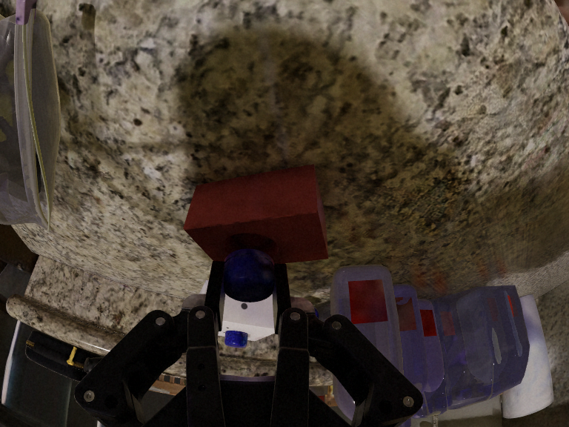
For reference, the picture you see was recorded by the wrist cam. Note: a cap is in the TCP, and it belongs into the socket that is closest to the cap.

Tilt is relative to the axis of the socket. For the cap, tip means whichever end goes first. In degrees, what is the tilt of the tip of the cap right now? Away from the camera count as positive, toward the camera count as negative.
+12°
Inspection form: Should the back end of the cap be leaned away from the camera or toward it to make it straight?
The back end should be leaned 12° away from the camera.
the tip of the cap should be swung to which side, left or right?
right
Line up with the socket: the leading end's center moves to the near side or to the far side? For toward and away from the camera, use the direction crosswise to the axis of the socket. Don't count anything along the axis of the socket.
Near side
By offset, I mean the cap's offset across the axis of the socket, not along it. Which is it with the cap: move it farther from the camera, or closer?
Move it closer to the camera, 3.6 mm.
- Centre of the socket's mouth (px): [250, 248]
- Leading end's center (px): [249, 265]
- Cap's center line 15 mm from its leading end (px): [248, 285]
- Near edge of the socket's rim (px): [252, 233]
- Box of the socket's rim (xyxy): [223, 232, 278, 260]
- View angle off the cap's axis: 52°
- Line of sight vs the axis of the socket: 60°
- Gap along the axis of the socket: 10.1 mm
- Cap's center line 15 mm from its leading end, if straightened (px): [246, 288]
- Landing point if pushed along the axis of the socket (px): [250, 251]
